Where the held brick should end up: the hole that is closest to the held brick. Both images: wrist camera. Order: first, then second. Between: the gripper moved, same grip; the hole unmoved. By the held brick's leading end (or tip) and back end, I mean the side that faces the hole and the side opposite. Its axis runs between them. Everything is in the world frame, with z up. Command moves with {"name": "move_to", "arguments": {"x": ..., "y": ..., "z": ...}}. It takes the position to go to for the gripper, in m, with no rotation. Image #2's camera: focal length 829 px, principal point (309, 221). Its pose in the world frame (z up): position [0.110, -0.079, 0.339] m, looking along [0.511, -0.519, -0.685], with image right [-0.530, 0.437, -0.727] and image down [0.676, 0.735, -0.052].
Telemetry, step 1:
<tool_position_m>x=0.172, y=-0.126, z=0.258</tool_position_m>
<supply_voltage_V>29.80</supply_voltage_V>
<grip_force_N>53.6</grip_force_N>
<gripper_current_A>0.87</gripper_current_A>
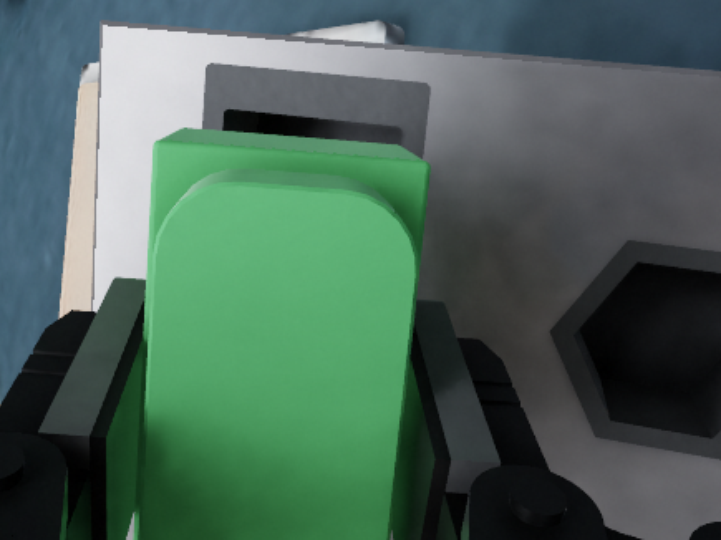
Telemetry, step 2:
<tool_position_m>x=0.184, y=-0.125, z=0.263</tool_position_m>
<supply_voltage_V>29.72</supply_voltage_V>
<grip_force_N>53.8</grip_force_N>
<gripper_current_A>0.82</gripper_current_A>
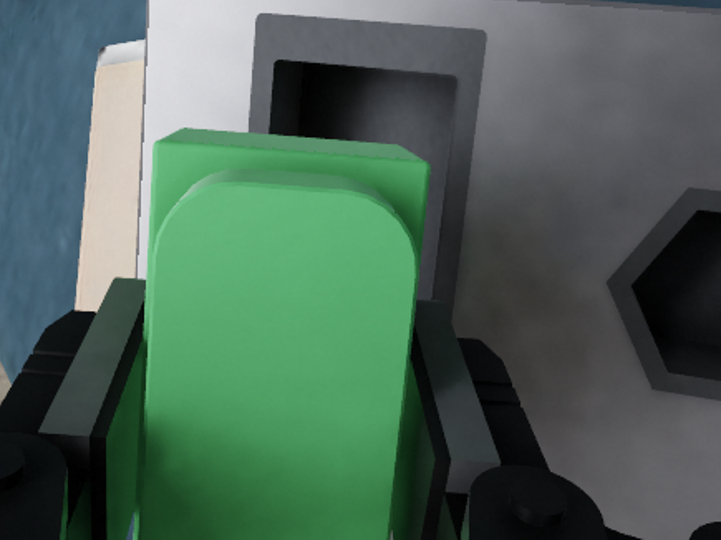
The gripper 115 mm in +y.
{"name": "move_to", "arguments": {"x": 0.184, "y": -0.010, "z": 0.263}}
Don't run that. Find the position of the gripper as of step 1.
x=0.172, y=-0.126, z=0.258
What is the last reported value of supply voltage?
29.72 V
